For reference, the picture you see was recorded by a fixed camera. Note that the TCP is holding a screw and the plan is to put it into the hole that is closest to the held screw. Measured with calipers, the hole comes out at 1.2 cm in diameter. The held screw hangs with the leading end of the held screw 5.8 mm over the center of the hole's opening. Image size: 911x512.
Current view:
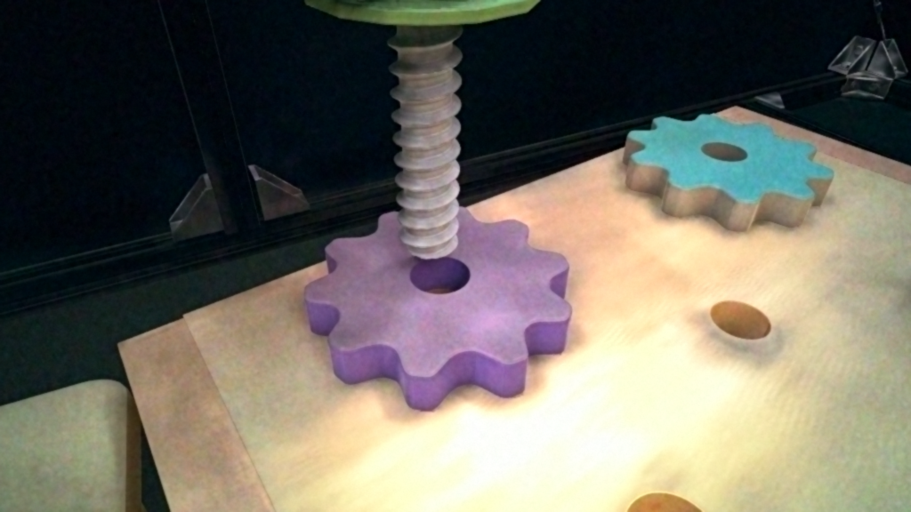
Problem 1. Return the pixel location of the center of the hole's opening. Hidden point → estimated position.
(440, 274)
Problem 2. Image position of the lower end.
(431, 244)
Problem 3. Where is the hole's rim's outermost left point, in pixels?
(409, 274)
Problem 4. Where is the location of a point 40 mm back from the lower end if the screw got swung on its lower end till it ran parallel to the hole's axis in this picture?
(423, 33)
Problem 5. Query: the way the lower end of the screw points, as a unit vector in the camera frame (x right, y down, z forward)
[-0.01, 0.80, 0.60]
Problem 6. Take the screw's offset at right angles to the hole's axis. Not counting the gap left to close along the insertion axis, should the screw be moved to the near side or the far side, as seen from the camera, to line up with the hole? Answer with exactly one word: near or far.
near
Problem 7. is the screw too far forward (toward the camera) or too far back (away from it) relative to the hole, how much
too far back, 2 mm
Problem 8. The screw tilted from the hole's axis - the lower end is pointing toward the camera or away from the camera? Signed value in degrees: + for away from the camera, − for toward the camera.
0
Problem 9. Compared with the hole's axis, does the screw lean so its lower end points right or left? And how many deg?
Left, 1 deg
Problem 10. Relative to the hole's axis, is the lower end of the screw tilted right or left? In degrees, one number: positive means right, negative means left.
-1
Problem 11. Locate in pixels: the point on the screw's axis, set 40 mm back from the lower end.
(427, 33)
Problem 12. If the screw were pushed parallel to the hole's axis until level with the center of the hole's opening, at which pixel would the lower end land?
(431, 267)
